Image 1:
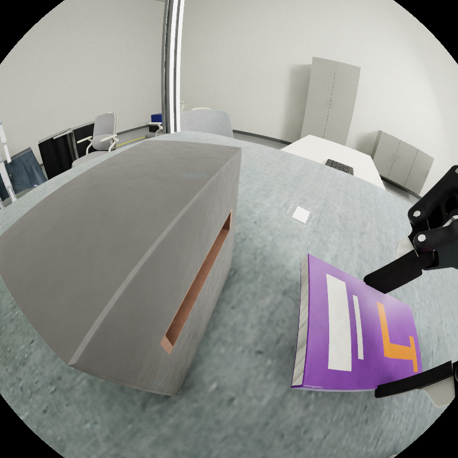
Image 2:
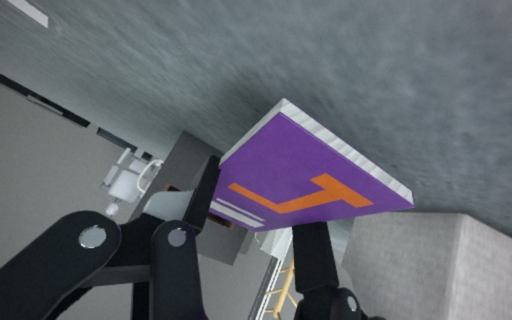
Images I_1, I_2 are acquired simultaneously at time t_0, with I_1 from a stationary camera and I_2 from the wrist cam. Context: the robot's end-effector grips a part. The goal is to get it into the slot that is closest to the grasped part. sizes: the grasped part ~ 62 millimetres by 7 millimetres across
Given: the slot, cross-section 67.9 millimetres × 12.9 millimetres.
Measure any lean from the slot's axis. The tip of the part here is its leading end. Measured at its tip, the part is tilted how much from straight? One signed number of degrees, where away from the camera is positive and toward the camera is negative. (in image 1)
-16°
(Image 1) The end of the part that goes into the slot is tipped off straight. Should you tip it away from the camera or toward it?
away
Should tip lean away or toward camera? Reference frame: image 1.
away
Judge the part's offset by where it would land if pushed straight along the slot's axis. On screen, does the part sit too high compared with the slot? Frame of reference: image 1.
No
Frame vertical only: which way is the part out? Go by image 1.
Toward the bottom
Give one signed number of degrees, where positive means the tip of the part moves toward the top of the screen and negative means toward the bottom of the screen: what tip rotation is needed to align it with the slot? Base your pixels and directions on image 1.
-8
